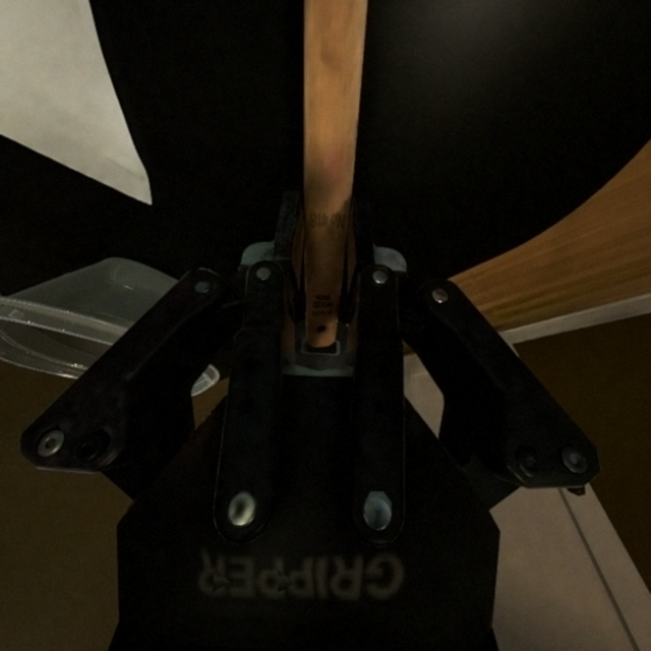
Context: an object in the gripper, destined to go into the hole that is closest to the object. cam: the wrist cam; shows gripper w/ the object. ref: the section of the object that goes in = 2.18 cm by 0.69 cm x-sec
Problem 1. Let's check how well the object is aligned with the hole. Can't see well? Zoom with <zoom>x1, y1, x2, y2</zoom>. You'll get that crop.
<zoom>250, 240, 390, 380</zoom>
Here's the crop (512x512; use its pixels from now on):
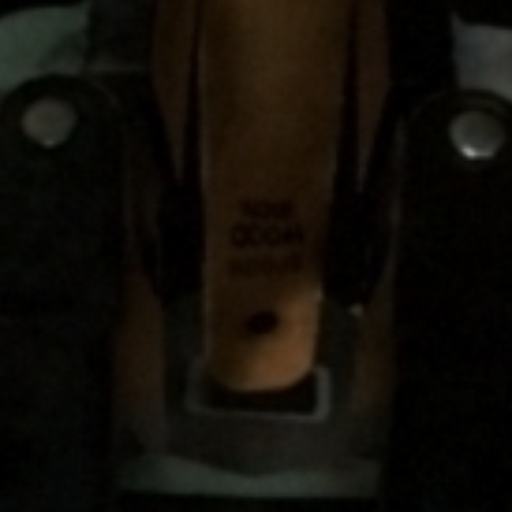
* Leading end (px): (258, 381)
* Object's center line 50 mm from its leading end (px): (267, 187)
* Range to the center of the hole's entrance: 15.7 cm
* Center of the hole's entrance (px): (258, 388)
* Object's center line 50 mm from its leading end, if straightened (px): (263, 229)
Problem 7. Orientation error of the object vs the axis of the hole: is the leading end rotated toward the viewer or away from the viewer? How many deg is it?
Toward, 11.8°
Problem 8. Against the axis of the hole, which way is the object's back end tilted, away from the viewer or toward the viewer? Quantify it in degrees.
Away, 11.8°
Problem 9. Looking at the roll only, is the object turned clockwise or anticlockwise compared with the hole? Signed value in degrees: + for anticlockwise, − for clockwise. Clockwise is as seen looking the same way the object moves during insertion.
11.8
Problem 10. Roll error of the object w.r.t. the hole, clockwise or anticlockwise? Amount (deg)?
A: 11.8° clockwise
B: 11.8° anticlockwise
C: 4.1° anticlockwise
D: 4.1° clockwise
B
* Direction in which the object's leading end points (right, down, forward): [-0.05, 0.72, 0.69]
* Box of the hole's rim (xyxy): [194, 361, 319, 417]
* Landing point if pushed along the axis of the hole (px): (258, 388)
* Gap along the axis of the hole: 3.5 mm
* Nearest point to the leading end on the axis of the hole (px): (258, 381)
